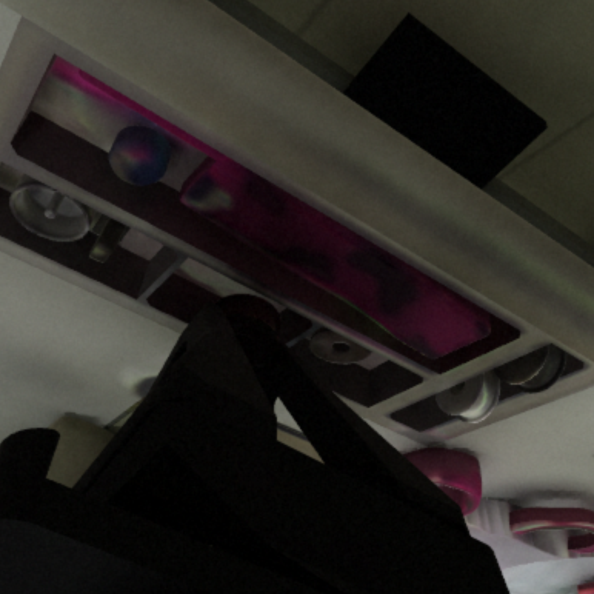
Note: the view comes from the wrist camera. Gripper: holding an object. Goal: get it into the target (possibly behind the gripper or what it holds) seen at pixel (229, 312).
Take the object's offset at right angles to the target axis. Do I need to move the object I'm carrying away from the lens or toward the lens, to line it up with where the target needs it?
I need to move it away from the lens.
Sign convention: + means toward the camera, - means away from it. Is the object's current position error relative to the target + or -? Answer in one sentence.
The error is +.
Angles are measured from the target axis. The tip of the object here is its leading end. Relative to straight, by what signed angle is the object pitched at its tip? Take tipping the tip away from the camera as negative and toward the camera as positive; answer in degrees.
-11°
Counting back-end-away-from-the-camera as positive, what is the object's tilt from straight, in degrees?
-11 degrees
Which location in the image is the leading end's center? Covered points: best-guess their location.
(245, 320)
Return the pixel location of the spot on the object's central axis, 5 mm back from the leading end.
(243, 332)
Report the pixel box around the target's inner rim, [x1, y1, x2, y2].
[142, 257, 318, 358]
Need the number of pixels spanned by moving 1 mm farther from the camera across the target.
1.9
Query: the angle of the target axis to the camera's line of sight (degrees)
57 degrees
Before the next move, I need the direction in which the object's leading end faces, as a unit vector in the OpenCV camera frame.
[0.09, -0.61, 0.79]
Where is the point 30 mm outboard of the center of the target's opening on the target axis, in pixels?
(210, 405)
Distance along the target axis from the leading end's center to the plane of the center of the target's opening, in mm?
5 mm
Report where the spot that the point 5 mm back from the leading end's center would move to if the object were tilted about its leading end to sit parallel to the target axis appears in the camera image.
(242, 335)
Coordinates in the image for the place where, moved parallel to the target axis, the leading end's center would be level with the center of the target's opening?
(248, 305)
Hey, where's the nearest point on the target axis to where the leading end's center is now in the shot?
(226, 327)
